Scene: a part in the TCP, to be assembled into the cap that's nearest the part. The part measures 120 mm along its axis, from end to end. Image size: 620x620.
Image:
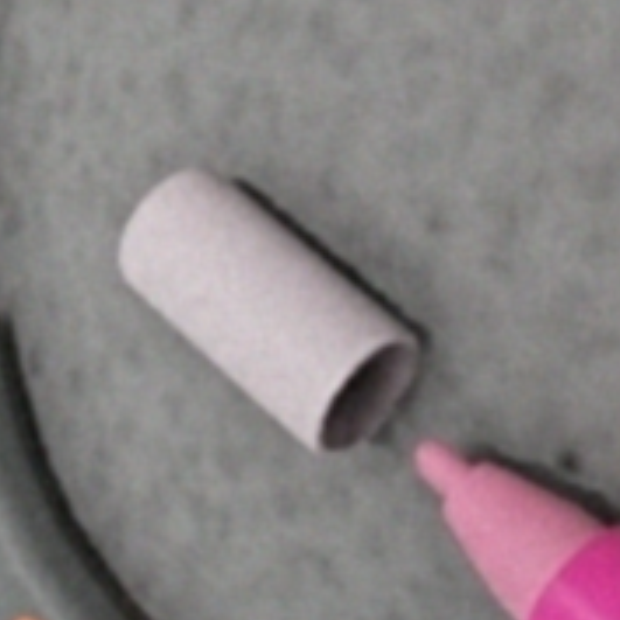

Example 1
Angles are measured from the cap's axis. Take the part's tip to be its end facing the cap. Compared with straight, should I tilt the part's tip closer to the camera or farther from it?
Closer to the camera.

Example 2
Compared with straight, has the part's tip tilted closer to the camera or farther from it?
Farther from the camera.

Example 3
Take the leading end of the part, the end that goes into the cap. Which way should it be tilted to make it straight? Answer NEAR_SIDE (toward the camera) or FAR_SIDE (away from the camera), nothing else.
NEAR_SIDE

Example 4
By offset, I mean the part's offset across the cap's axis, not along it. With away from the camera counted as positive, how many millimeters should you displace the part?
2 mm

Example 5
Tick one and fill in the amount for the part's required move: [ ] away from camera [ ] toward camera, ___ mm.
Away from camera, 2 mm

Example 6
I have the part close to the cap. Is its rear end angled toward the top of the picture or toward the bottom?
Bottom
